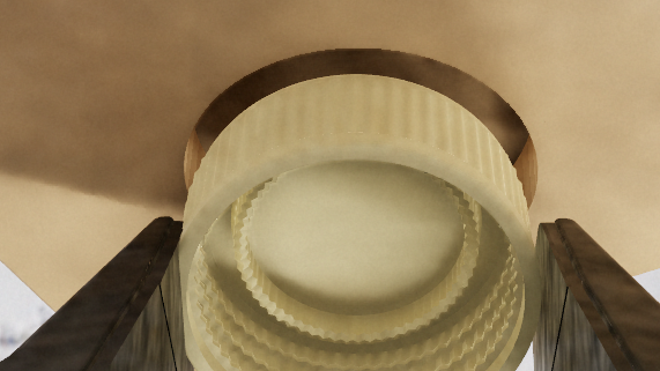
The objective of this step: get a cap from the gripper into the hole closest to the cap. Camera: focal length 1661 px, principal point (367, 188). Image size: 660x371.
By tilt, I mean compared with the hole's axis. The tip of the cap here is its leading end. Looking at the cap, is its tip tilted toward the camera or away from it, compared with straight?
away
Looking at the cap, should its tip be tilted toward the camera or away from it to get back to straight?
toward
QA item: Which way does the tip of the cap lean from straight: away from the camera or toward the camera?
The tip leans 15° away from the camera.
